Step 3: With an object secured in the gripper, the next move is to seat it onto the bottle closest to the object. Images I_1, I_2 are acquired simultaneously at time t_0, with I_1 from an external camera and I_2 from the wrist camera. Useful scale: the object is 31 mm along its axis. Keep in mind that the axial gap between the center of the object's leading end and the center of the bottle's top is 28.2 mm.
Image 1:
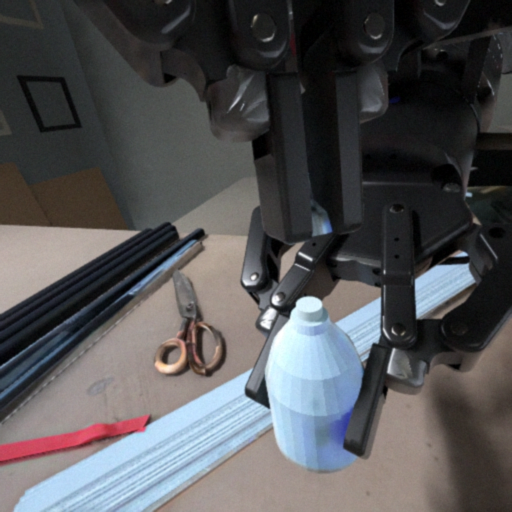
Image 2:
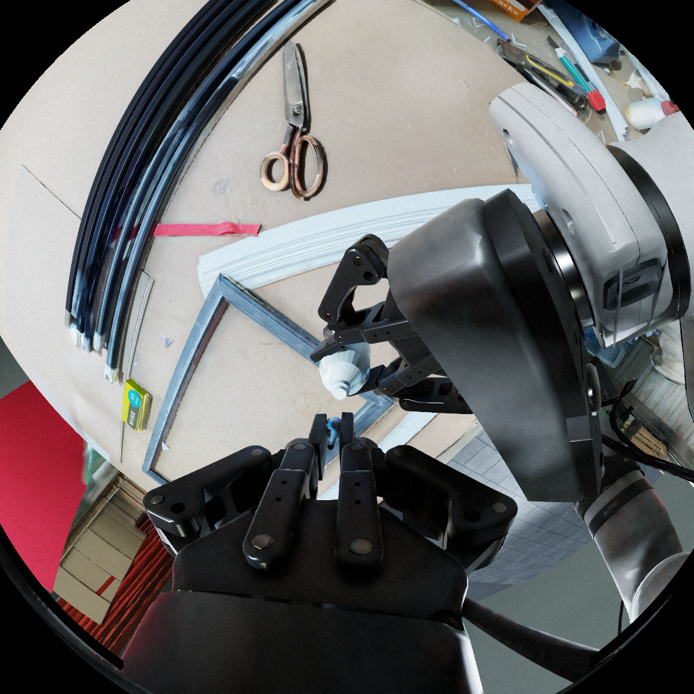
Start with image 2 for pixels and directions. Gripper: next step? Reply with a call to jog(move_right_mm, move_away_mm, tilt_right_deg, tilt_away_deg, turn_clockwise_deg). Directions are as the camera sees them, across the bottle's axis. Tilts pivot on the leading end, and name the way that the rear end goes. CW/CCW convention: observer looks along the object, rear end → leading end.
jog(0.0, -5.5, 2, 22, 0)
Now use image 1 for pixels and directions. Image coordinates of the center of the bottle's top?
(308, 304)
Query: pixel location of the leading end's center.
(310, 235)
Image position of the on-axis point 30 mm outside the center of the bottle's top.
(304, 223)
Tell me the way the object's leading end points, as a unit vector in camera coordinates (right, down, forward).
[0.20, 0.98, 0.09]
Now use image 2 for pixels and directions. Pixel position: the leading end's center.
(334, 427)
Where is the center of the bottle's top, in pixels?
(339, 394)
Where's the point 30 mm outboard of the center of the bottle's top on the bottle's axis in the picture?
(335, 422)
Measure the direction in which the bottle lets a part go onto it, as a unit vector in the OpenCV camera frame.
[0.06, -0.40, 0.92]
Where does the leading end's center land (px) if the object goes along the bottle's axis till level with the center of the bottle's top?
(338, 400)
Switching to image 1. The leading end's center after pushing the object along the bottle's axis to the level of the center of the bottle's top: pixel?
(313, 313)
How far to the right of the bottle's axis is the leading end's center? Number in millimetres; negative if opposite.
1.4
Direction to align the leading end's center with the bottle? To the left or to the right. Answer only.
left
